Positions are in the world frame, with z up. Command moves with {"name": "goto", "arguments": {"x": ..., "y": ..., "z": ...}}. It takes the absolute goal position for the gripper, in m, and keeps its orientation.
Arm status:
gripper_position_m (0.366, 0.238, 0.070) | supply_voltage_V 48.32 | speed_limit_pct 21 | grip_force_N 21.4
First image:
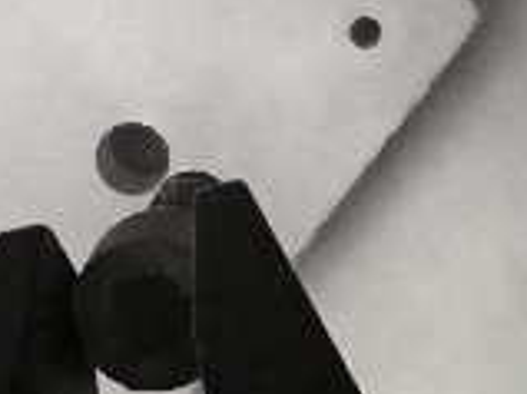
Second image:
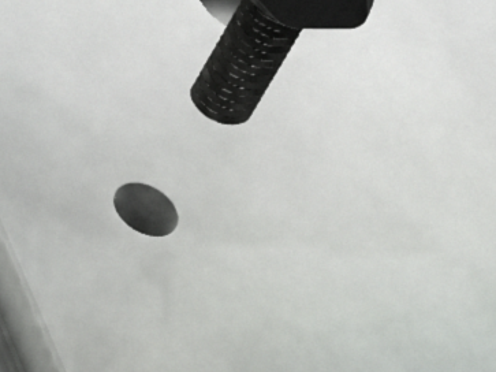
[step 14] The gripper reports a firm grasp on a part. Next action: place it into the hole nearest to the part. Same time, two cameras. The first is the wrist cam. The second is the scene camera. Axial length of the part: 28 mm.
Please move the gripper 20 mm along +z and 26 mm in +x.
{"name": "goto", "arguments": {"x": 0.392, "y": 0.238, "z": 0.090}}

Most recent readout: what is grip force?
21.4 N
